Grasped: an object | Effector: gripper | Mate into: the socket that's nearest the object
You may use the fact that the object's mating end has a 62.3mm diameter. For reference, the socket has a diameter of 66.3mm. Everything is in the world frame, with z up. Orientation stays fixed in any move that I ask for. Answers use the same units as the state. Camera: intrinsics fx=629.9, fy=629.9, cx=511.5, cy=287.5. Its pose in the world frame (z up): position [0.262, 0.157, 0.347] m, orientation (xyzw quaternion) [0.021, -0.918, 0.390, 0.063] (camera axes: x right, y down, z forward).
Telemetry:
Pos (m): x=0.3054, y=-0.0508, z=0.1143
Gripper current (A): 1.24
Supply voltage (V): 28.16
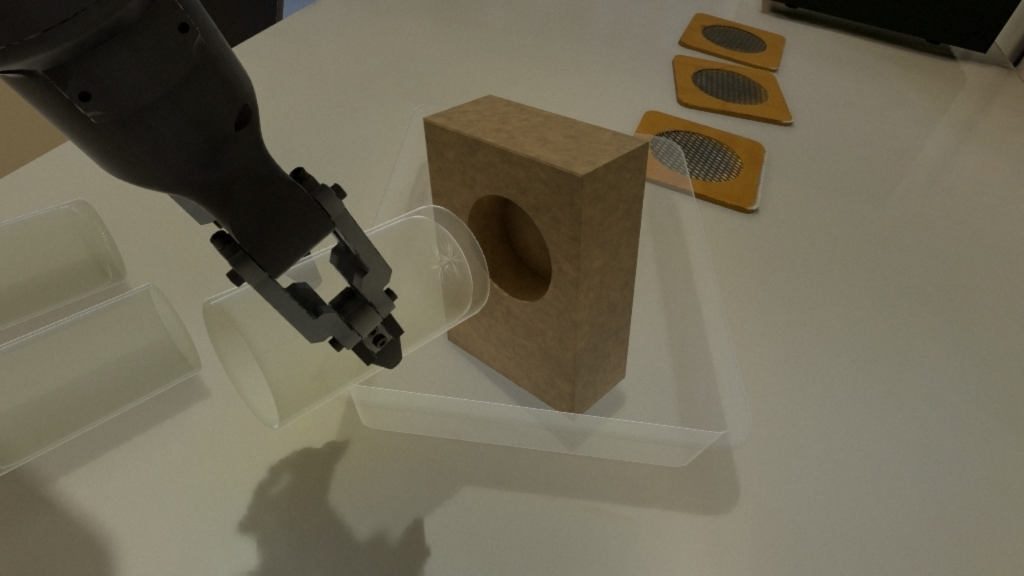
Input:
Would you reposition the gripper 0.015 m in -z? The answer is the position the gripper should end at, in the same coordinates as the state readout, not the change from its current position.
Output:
x=0.3054, y=-0.0508, z=0.0993
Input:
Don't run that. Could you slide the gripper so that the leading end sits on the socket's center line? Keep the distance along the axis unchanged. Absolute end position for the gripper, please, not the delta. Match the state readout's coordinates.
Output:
x=0.3008, y=-0.0462, z=0.1057
